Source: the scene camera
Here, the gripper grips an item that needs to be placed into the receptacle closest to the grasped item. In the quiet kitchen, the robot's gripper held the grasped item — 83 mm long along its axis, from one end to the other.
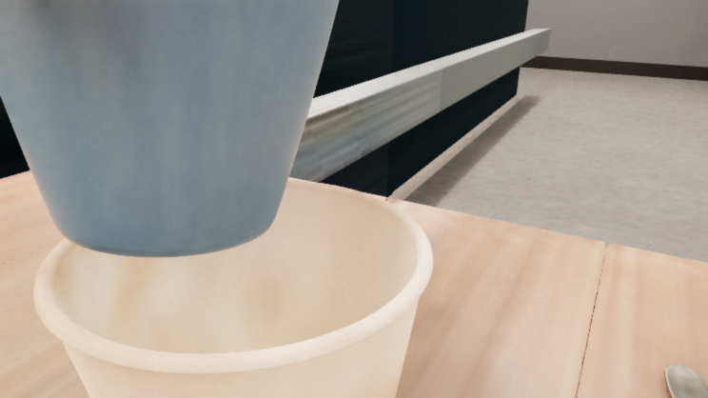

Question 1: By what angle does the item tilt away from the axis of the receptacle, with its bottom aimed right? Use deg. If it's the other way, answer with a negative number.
-6
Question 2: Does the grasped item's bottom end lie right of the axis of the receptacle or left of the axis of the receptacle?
left
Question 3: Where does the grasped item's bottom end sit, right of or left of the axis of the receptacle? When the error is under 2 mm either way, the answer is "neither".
left
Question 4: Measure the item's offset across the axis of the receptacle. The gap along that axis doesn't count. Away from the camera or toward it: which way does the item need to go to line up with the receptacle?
toward
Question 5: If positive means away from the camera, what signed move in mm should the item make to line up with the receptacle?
-7.1 mm
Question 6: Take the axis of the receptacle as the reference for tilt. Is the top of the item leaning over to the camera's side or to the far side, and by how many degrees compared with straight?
To the far side, 3 degrees.
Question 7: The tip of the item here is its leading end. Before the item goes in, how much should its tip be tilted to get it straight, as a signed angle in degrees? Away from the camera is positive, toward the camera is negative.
+3°
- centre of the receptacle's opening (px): (246,240)
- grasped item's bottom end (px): (172,220)
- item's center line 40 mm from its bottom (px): (168,48)
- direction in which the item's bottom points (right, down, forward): [-0.10, 0.95, 0.31]
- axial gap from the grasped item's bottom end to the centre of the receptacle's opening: 4.4 mm
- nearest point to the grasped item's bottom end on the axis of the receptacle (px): (245,223)
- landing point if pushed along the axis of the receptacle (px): (174,236)
